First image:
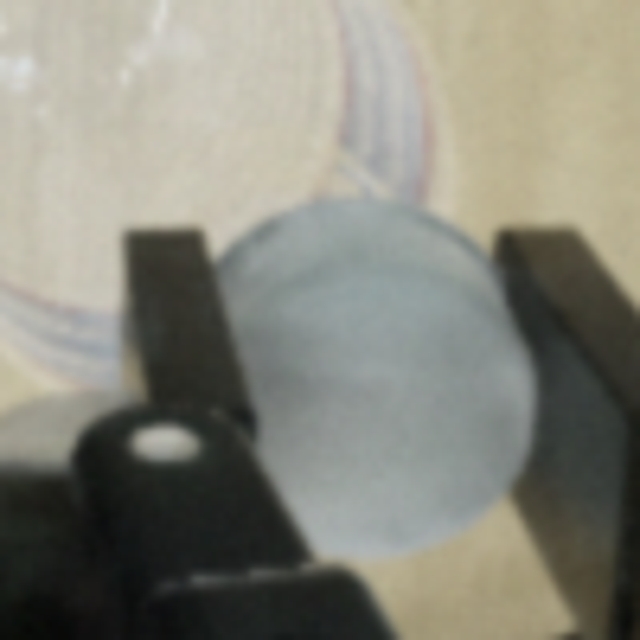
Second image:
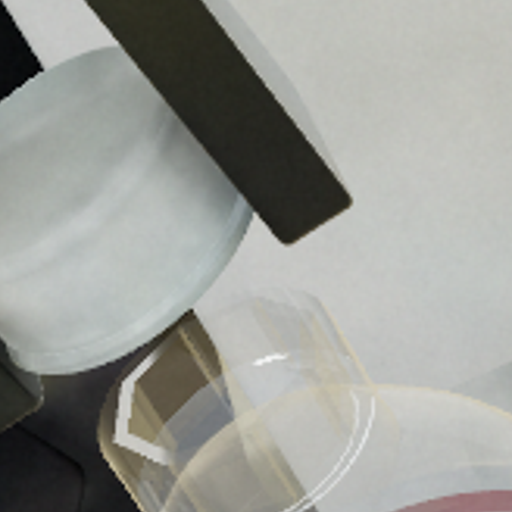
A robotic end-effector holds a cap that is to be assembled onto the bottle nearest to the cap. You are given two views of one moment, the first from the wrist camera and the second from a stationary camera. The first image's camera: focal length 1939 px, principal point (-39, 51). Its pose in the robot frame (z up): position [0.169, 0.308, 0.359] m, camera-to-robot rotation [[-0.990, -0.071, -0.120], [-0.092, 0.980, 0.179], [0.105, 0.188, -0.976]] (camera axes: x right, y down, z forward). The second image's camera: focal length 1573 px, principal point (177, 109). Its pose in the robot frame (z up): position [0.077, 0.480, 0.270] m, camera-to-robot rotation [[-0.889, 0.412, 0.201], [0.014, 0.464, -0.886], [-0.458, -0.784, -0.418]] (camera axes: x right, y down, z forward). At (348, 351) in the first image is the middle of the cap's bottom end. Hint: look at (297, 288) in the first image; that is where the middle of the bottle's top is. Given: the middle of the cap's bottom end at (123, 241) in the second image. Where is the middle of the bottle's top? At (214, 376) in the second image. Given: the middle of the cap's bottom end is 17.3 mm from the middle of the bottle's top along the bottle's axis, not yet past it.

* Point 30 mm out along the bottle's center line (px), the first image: (400, 403)
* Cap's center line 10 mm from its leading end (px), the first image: (369, 407)
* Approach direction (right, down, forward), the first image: [-0.11, -0.19, 0.98]
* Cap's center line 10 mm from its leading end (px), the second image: (57, 168)
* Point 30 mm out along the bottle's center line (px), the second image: (58, 128)
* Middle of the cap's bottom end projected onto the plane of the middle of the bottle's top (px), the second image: (210, 379)
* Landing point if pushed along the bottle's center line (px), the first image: (293, 289)
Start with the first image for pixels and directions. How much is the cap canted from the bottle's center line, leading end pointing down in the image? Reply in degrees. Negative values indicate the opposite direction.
-7
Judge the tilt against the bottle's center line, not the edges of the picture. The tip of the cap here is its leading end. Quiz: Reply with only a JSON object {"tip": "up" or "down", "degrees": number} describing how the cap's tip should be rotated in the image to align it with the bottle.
{"tip": "down", "degrees": 7}
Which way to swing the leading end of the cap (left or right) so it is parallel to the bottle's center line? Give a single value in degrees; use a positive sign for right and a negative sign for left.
-7
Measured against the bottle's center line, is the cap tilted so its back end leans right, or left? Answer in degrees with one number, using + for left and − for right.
7
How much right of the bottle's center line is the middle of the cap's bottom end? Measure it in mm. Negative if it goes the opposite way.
0
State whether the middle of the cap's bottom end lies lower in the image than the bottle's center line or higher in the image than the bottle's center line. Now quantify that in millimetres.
0 mm
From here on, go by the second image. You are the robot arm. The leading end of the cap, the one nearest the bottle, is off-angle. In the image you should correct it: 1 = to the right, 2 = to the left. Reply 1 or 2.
2
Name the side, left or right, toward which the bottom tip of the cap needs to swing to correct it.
left
